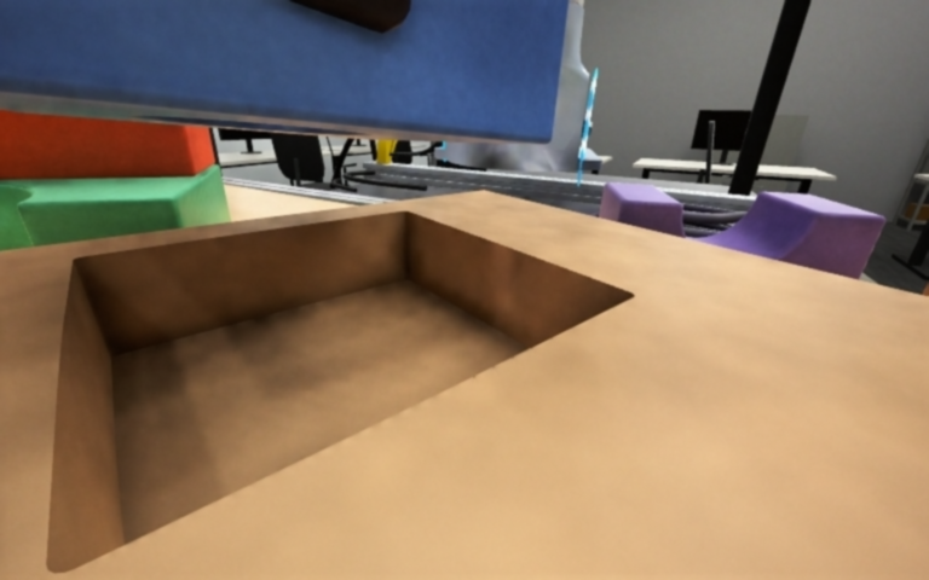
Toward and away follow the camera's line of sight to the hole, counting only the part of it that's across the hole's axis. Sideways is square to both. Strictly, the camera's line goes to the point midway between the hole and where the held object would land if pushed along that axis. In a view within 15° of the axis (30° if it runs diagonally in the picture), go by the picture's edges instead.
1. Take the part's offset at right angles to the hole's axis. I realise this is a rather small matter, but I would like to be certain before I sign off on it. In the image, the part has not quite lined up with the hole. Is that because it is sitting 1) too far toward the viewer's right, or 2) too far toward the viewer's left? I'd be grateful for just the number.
2
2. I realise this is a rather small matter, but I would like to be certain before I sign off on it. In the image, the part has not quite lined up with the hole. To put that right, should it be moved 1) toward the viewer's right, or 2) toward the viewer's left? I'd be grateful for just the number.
1
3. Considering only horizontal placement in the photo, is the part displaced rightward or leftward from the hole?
It's displaced leftward.
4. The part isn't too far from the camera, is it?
Yes, it is.
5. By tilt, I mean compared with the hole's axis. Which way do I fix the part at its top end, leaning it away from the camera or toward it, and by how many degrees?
Toward the camera, 5°
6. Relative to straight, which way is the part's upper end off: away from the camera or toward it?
Its upper end is off away from the camera.
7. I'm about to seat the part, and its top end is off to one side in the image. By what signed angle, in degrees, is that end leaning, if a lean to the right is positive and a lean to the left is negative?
4°
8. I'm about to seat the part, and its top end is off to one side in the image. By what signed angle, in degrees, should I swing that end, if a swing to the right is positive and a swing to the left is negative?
-4°
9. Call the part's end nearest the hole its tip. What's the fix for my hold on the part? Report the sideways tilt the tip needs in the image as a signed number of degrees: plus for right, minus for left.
4°
